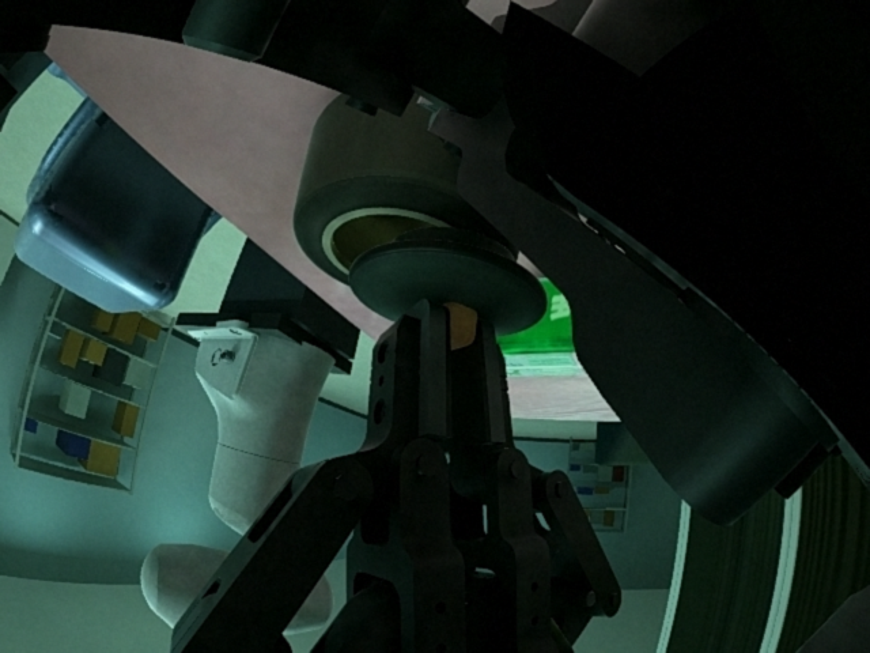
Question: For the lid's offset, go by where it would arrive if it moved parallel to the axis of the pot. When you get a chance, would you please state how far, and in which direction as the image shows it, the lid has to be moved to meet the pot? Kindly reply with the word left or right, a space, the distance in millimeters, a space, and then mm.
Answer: left 18 mm
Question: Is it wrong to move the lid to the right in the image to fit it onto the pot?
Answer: Yes
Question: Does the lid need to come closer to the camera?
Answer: No.
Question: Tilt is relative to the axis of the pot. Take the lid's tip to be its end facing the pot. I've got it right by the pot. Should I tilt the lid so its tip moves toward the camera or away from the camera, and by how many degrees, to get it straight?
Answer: Tip away from the camera, 2°
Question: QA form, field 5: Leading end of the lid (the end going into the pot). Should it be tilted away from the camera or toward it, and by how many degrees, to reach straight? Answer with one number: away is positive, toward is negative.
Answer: 2°
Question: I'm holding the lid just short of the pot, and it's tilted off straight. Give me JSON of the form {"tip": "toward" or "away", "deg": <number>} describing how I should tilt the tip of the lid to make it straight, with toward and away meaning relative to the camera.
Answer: {"tip": "away", "deg": 2}
